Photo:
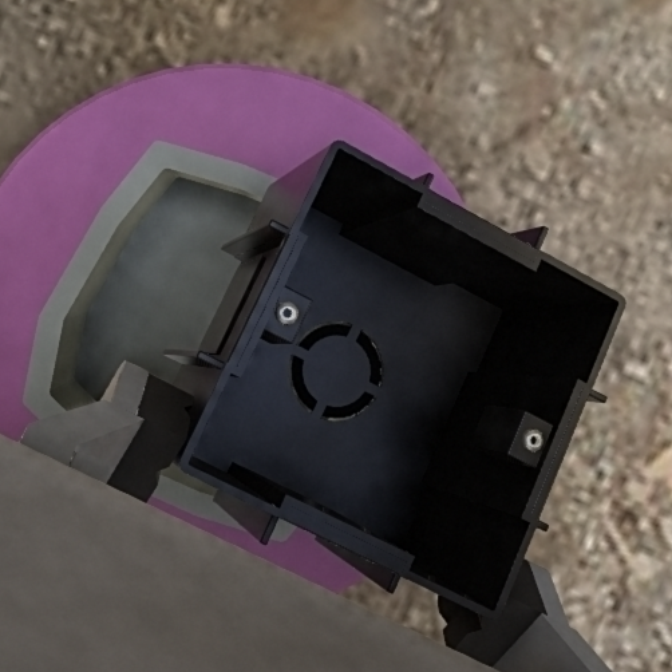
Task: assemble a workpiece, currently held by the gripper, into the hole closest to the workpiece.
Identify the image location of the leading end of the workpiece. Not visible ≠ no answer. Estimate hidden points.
[334, 370]
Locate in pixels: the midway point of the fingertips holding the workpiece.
[320, 487]
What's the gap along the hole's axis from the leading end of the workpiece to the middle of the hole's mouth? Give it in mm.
Unclear from nearly end-on: about 7 to 31 mm. A side view would settle it.
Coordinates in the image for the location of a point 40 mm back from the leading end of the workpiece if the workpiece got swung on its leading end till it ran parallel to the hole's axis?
[346, 399]
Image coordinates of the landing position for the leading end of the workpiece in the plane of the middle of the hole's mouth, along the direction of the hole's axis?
[330, 359]
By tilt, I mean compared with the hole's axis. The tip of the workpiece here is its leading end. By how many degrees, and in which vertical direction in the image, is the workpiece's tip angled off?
6° down
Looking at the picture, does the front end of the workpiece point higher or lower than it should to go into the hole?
lower
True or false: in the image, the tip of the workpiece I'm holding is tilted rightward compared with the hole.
False
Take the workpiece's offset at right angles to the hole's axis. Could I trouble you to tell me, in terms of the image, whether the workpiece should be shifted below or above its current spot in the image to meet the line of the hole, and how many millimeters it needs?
Above, 4.4 mm
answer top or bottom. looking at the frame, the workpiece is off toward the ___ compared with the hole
bottom
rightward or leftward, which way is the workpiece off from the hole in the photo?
rightward
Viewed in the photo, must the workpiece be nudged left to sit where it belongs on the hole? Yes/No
Yes
